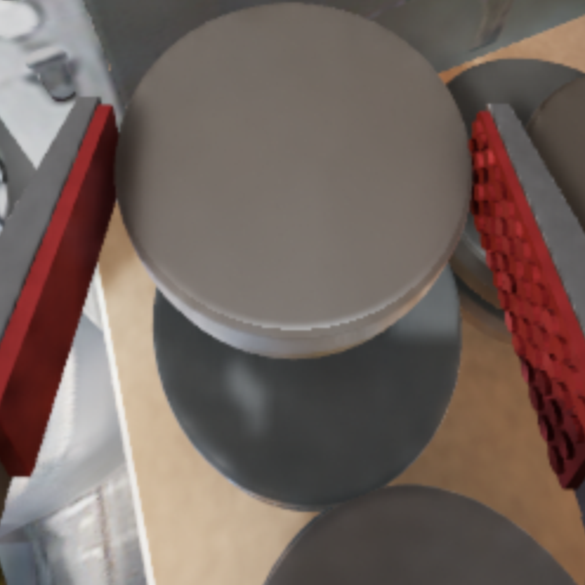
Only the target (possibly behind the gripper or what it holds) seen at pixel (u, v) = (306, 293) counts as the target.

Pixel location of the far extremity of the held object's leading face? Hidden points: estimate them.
[294, 58]
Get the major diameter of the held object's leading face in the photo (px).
306 px
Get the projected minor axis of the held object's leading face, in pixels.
299 px
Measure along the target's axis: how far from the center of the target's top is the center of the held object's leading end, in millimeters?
22 mm
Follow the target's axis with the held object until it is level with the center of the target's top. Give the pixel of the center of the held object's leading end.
[291, 214]
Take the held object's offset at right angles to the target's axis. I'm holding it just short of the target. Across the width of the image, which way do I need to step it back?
To the right.
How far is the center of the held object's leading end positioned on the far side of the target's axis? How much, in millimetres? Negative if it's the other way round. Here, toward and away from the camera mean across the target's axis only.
+20
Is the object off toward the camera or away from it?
away
